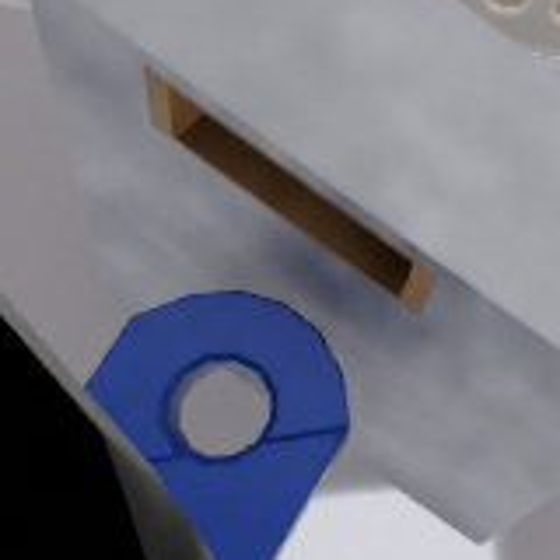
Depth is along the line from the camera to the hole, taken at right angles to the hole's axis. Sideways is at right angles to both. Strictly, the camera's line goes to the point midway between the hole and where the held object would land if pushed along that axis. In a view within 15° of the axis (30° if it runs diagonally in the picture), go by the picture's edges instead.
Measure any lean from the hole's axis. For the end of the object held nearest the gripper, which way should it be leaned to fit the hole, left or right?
left

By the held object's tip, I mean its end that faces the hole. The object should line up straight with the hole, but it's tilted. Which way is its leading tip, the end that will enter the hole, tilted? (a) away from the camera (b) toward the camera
b

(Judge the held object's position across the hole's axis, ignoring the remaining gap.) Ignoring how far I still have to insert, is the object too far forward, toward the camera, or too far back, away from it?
It's too far back.

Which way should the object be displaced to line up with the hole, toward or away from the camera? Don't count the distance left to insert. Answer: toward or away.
toward

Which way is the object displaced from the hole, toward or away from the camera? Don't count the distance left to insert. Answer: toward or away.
away

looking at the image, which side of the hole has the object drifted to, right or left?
right

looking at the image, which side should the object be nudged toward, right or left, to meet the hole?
left
